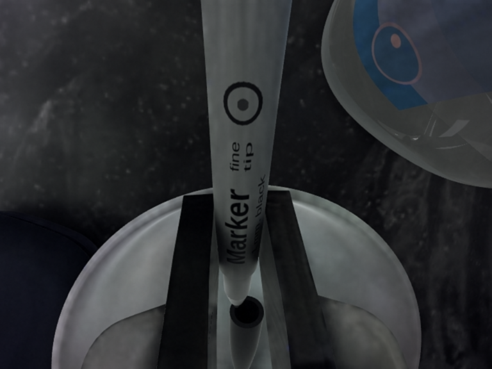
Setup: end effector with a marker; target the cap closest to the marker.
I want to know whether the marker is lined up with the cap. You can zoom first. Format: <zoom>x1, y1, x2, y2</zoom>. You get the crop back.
<zoom>170, 250, 280, 360</zoom>
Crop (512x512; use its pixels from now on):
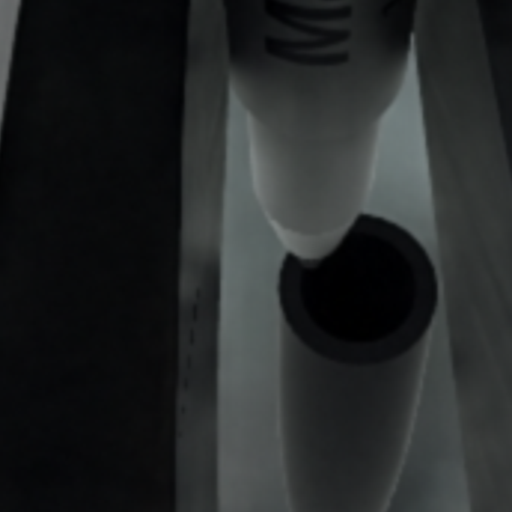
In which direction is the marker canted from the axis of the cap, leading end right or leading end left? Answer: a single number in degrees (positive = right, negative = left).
0
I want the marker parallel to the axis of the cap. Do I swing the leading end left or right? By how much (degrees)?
0°
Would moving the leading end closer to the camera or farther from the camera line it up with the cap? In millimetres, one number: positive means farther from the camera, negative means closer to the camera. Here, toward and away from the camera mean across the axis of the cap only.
0.4
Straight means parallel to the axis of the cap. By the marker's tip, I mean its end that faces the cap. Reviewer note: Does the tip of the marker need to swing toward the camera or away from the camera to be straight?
The tip needs to swing 12° toward the camera.
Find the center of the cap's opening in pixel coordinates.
(358, 286)
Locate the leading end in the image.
(310, 260)
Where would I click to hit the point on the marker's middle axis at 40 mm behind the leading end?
(318, 10)
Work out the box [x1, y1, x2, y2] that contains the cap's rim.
[300, 232, 415, 342]
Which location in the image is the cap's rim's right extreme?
(416, 291)
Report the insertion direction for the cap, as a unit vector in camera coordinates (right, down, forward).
[-0.05, 0.81, 0.59]
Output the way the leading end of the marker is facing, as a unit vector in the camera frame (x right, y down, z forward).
[-0.04, 0.67, 0.74]
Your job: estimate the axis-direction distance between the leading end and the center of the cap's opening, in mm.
3.8 mm
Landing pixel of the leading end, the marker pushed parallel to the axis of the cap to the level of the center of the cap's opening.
(308, 286)
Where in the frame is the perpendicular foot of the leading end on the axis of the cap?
(360, 259)
